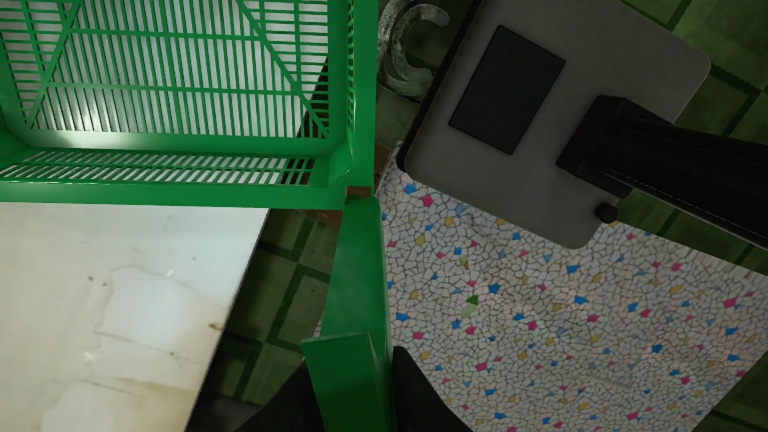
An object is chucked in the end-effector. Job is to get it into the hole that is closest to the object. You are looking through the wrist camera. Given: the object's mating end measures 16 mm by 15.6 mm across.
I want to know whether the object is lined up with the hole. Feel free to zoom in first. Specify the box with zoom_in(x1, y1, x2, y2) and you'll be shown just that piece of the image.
zoom_in(320, 170, 420, 270)
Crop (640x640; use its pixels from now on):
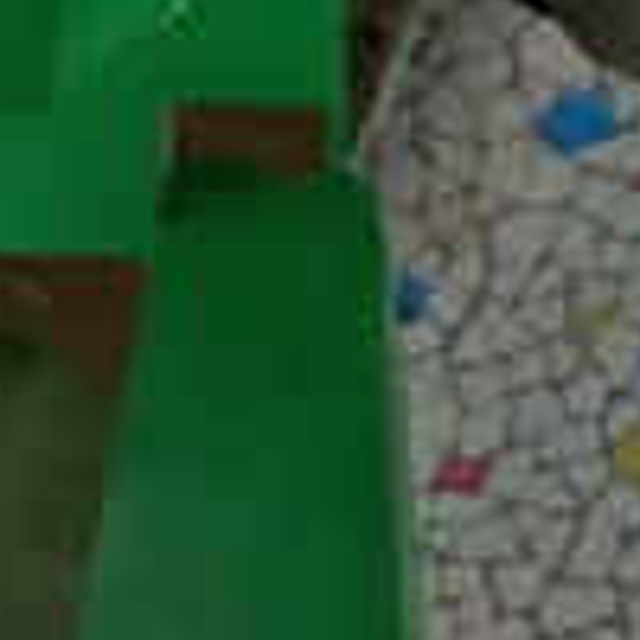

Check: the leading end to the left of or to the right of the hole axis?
Right

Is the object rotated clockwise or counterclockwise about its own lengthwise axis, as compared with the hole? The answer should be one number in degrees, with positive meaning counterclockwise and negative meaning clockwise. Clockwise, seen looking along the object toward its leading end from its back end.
11

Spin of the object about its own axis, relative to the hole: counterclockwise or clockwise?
Counterclockwise

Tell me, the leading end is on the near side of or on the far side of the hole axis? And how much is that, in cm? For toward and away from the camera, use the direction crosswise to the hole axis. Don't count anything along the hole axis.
Far side, 0.50 cm

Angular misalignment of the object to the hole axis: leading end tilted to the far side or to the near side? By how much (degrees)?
0 degrees

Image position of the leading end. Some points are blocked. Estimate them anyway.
[287, 259]

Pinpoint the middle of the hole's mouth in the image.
[243, 188]

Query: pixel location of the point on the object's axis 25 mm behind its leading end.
[282, 364]

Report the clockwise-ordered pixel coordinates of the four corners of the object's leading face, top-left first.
[188, 193], [358, 167], [384, 325], [218, 350]

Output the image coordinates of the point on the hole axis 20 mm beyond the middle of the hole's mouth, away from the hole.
[236, 264]

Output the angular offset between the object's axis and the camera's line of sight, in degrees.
20 degrees

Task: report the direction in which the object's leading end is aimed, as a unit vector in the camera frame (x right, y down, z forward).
[-0.03, -0.36, 0.93]

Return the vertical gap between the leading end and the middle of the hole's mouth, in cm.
0.48 cm

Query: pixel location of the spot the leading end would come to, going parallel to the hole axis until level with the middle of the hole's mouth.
[288, 241]

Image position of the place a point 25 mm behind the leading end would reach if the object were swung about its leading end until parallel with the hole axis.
[284, 366]
